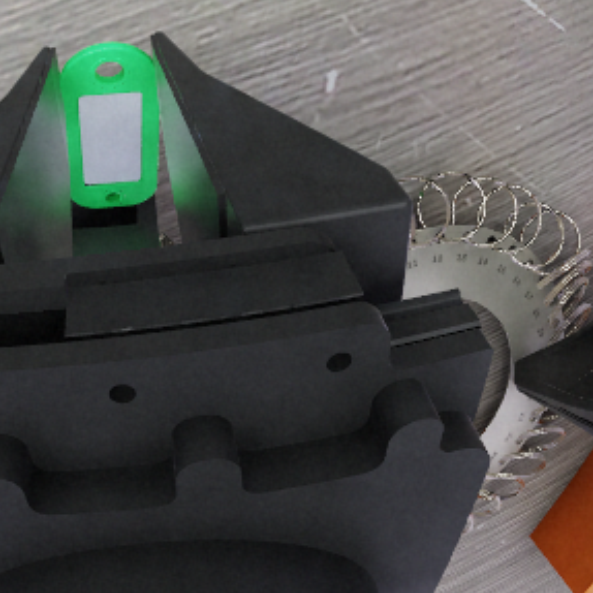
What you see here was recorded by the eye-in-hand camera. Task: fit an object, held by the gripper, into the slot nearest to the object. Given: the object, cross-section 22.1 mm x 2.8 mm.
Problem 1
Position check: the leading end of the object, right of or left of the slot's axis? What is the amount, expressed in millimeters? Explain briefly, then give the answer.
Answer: Leading end at (113, 204), slot at (87, 217)
Gap along the axis ≈ 5.2 mm
Pushed straight in, it lands at (113, 217)
Its miss has a component of 26.4 px right
Scale that way ≈ 3.86 px/mm
Offset = 26.4 / 3.86 = 6.8 mm
Answer: right, 6.8 mm

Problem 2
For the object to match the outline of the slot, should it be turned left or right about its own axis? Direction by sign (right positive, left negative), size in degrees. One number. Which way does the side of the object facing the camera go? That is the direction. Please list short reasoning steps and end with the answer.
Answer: Across its leading end, its midline runs from (81, 207) to (145, 201)
Matched to the slot, that would run from (81, 205) to (145, 202)
So it's rolled about 3° right
Answer: -3

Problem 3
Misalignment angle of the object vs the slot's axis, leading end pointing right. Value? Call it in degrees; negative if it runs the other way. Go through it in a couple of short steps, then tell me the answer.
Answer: Leading end at (113, 204)
30 mm back along its center line: (110, 116)
If it were straight, that would be at (111, 119)
The difference has a component of 1.2 px left
At about 4.49 px/mm, that's 1.2 / 4.49 = 0.3 mm
Its rear end leans asin(0.3 / 30) = 1° that way, so its leading end points right
Answer: 1

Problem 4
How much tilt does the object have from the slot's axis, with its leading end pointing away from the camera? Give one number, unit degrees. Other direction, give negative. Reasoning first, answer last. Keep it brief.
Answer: If it were straight, the object would be seen about 39° from end-on
It's seen about 41° from end-on
Its rear end leans 41 - 39 = 2° farther from the camera, so its leading end points closer to the camera
Answer: -2

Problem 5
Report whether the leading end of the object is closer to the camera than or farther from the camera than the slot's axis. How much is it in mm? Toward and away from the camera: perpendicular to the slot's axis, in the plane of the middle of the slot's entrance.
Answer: closer, 0.3 mm

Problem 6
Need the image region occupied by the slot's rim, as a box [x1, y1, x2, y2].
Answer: [36, 204, 138, 228]

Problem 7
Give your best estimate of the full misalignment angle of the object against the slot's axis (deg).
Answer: 2 deg

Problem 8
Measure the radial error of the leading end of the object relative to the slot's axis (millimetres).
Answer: 6.8 mm
